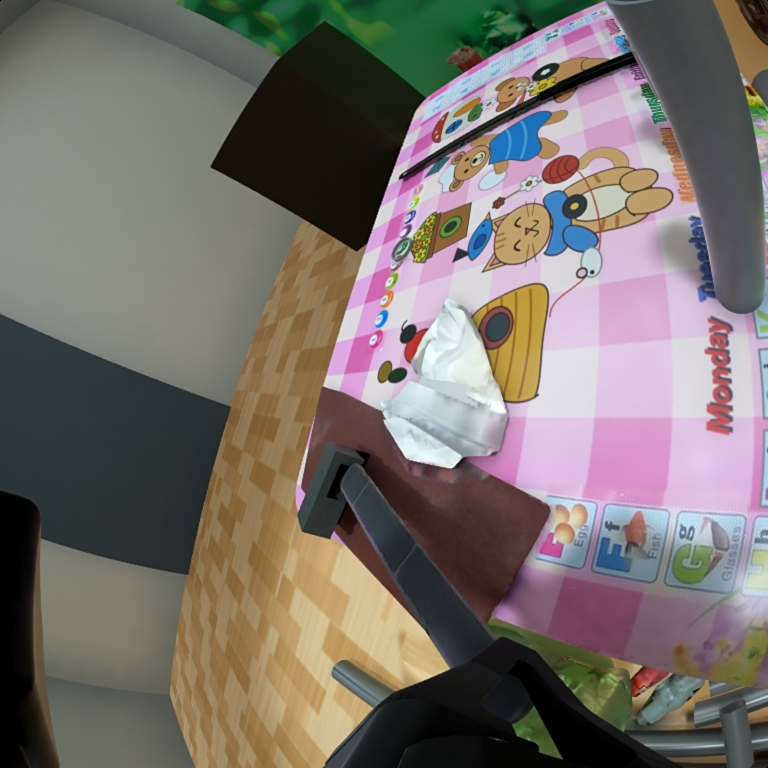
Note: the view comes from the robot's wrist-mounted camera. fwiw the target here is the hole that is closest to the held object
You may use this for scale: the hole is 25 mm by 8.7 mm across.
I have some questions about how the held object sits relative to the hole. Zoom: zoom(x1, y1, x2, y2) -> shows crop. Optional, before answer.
zoom(300, 410, 420, 530)
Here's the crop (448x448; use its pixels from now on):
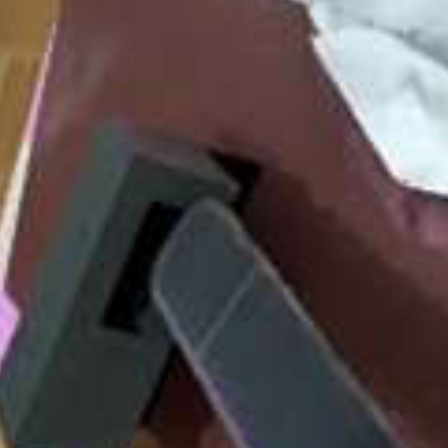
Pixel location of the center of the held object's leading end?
(180, 233)
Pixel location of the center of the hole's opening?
(147, 269)
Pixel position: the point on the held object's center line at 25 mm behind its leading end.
(221, 298)
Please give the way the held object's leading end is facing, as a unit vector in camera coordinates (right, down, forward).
[-0.34, -0.20, 0.92]
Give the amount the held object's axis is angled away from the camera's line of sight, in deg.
29°
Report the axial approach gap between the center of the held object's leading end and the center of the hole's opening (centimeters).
0.09 cm
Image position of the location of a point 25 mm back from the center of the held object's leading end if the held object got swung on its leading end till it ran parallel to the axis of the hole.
(218, 286)
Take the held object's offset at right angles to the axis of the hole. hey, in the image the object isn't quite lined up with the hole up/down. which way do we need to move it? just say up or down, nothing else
down
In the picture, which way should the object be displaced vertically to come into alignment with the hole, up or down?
Down
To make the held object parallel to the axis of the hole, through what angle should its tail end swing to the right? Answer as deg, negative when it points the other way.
-1
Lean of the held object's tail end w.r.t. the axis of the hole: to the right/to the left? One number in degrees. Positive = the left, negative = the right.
-1
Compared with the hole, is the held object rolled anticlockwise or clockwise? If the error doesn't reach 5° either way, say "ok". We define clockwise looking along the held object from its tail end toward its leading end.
Clockwise
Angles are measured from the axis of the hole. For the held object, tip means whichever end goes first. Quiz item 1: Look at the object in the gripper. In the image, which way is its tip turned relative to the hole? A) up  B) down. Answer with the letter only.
A
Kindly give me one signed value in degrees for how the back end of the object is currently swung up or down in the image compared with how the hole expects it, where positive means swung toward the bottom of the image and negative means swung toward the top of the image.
+5°
